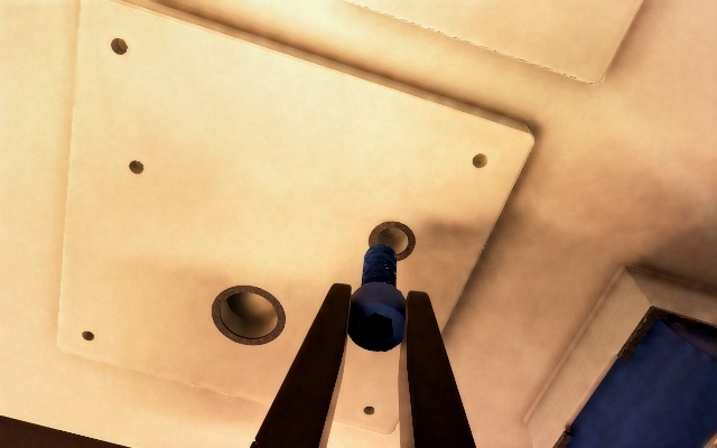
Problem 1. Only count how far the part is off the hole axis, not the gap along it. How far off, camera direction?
2 mm too close to the camera.
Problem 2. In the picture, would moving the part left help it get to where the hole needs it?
No
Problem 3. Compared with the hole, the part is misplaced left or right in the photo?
Left
